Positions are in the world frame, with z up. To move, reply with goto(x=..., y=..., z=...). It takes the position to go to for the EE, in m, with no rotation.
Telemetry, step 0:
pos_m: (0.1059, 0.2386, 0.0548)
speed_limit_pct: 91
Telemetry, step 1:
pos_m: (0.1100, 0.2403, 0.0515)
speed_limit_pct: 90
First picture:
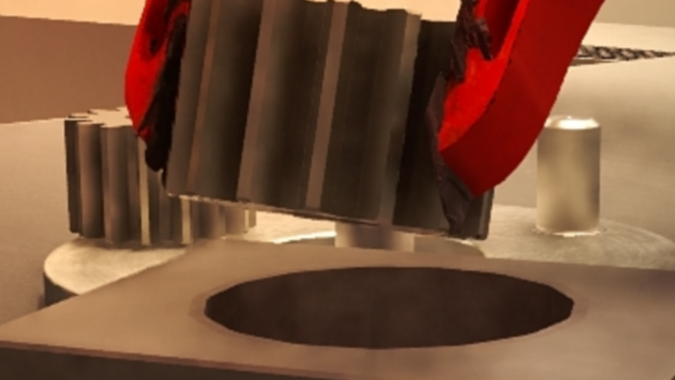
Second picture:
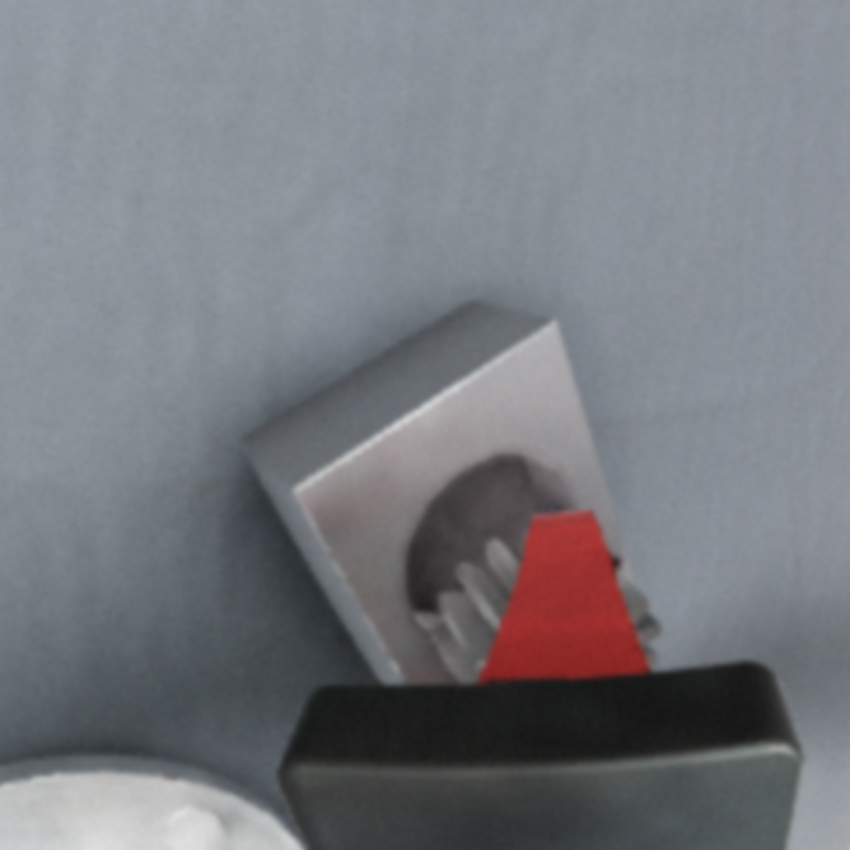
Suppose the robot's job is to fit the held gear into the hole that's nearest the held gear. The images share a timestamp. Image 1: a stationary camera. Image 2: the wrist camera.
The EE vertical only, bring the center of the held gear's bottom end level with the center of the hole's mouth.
goto(x=0.1100, y=0.2403, z=0.0417)
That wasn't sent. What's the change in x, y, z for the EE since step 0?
(0.0041, 0.0017, -0.0033)
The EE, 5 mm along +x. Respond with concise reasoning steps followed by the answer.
Now at (0.1100, 0.2403, 0.0515)
Move by (0.0050, 0.0000, 0.0000)
x: 0.1100 + 0.0050 = 0.1150
y: 0.2403 + 0.0000 = 0.2403
z: 0.0515 + 0.0000 = 0.0515
Answer: goto(x=0.1150, y=0.2403, z=0.0515)
